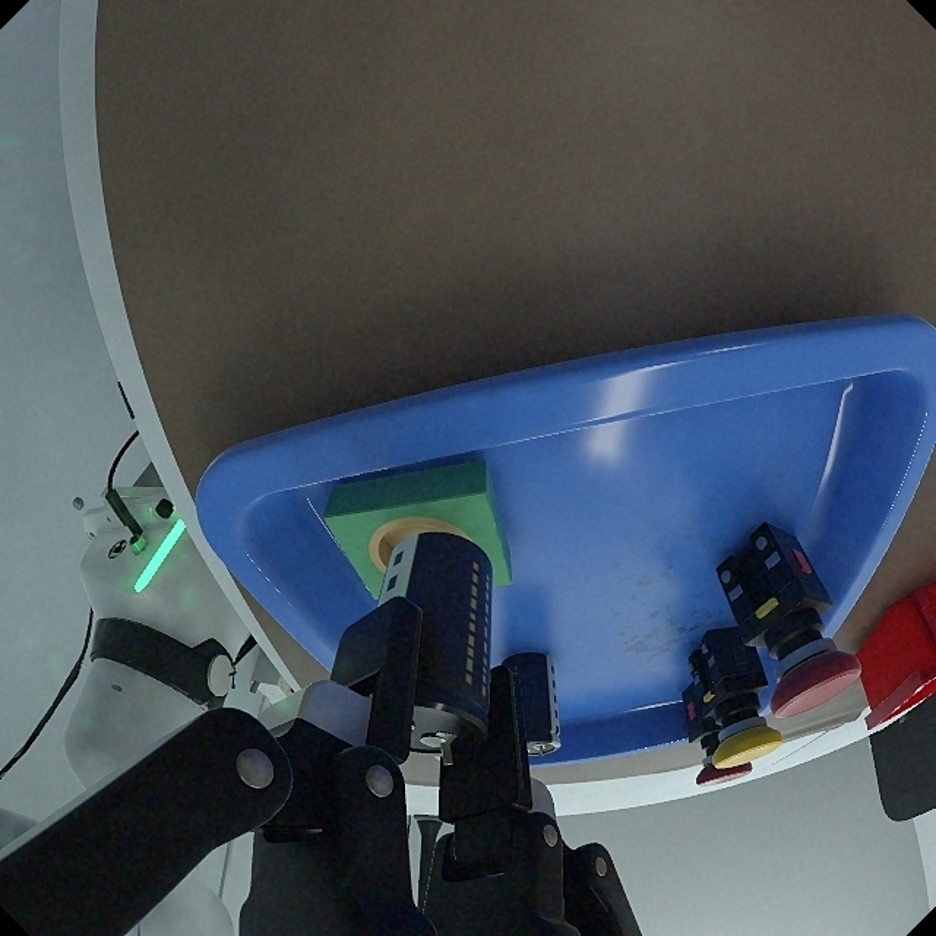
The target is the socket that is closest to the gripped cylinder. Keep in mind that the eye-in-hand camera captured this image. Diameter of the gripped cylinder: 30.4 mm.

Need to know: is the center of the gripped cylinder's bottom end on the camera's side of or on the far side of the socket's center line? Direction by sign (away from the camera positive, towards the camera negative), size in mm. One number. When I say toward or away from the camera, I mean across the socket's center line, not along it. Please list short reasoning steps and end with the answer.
Leading end at [440, 568], socket at [422, 555]
Gap along the axis ≈ 18.0 mm
Pushed straight in, it lands at [444, 525]
Its miss has a component of 32.6 px towards the camera
Scale that way ≈ 1.99 px/mm
Offset = 32.6 / 1.99 = 16.4 mm
Answer: -16.4

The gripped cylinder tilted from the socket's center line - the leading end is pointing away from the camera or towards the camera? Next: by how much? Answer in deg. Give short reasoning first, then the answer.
If it were straight, the gripped cylinder would be seen about 52° from end-on
It's seen about 46° from end-on
Its back end leans 52 - 46 = 6° towards the camera, so its leading end points away from the camera
Answer: Away, 6°

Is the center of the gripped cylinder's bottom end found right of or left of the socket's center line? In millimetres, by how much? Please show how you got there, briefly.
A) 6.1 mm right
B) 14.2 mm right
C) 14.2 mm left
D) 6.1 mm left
Leading end at [440, 568], socket at [422, 555]
Gap along the axis ≈ 18.0 mm
Pushed straight in, it lands at [444, 525]
Its miss has a component of 18.4 px right
Scale that way ≈ 3.0 px/mm
Offset = 18.4 / 3.0 = 6.1 mm
Answer: A

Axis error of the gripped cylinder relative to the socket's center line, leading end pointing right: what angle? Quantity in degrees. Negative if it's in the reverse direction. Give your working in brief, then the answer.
Leading end at [440, 568]
50 mm back along its center line: [418, 725]
If it were straight, that would be at [427, 734]
The difference has a component of 10.2 px left
At about 4.5 px/mm, that's 10.2 / 4.5 = 2.3 mm
Its back end leans asin(2.3 / 50) = 3° that way, so its leading end points right
Answer: 3
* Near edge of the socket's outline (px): [425, 524]
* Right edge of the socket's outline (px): [467, 560]
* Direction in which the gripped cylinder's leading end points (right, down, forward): [0.06, -0.53, 0.85]
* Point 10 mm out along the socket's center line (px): [419, 578]
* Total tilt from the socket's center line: 6°
